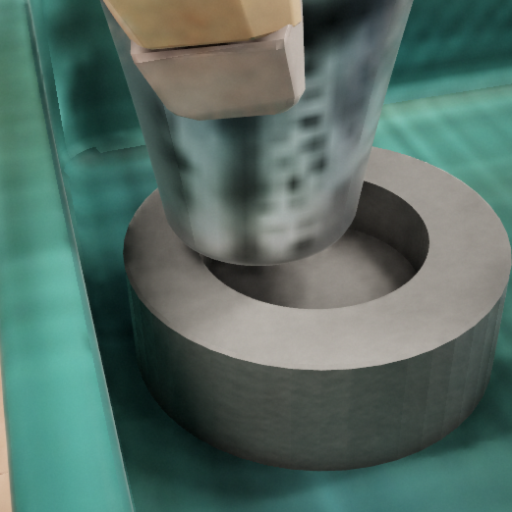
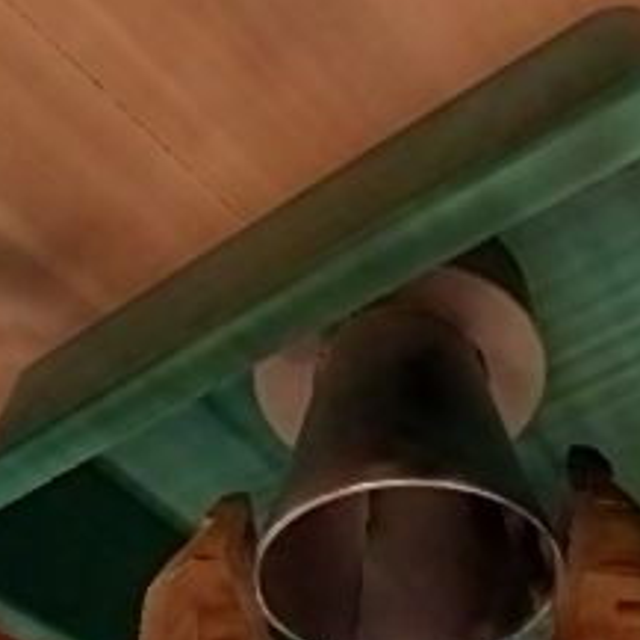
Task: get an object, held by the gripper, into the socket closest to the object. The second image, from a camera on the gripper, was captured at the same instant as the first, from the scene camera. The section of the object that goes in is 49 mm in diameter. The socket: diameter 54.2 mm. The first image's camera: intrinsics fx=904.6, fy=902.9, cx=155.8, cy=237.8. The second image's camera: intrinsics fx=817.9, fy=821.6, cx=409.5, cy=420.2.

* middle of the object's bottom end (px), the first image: [259, 212]
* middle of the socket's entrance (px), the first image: [310, 234]
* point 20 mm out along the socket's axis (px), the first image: [312, 162]
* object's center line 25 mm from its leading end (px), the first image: [258, 120]
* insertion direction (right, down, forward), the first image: [0.08, 0.81, 0.59]
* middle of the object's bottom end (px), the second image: [399, 364]
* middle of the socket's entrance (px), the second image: [400, 386]
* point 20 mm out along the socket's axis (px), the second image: [403, 431]
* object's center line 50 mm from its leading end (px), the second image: [404, 494]
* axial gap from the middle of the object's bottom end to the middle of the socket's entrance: 4.6 mm
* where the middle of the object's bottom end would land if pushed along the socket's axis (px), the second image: [399, 354]
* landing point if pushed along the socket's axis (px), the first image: [260, 227]
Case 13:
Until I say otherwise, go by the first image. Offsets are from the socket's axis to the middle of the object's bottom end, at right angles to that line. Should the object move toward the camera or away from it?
toward
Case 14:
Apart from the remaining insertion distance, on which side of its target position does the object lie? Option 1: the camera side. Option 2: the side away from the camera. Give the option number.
2
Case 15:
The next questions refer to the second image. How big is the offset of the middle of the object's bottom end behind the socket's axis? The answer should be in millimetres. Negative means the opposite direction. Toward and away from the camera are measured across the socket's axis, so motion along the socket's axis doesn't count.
-12.4
